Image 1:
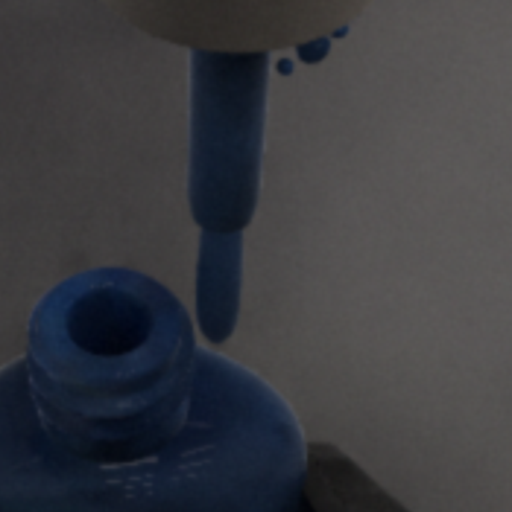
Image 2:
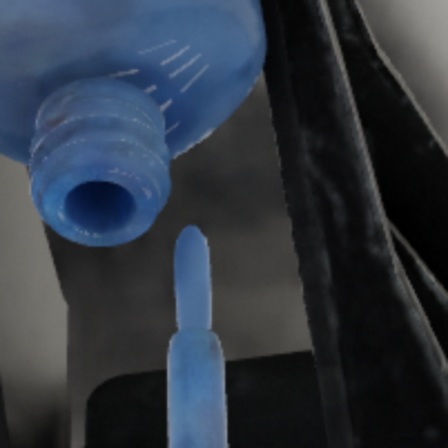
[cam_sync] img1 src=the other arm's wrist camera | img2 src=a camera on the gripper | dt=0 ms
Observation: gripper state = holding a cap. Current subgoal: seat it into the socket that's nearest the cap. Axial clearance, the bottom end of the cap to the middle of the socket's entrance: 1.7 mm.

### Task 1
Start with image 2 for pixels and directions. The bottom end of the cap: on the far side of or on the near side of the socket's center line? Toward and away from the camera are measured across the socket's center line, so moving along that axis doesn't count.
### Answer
far side
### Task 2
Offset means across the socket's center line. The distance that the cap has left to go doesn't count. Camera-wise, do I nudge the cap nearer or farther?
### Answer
nearer
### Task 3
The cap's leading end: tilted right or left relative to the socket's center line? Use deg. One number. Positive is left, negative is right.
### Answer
-0.6
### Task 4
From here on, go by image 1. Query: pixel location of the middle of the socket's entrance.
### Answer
(109, 320)
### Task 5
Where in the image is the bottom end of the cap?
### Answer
(216, 336)
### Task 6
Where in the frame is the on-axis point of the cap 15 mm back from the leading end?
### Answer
(223, 194)
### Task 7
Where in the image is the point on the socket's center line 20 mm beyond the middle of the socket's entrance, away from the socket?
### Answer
(102, 131)
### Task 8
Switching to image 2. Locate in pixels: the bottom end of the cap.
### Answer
(191, 230)
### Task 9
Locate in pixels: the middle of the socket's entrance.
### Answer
(99, 207)
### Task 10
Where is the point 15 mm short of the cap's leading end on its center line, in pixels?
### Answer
(195, 356)
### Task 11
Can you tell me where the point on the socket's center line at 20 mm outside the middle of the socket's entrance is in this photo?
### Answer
(100, 380)
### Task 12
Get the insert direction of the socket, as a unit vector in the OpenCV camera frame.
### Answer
[-0.08, -0.78, 0.62]
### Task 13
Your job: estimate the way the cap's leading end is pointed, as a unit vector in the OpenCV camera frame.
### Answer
[-0.07, -0.76, 0.64]
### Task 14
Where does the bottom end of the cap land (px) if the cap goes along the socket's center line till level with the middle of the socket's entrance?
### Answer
(190, 217)
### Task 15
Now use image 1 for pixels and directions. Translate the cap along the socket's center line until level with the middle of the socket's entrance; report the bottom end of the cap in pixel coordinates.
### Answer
(215, 350)
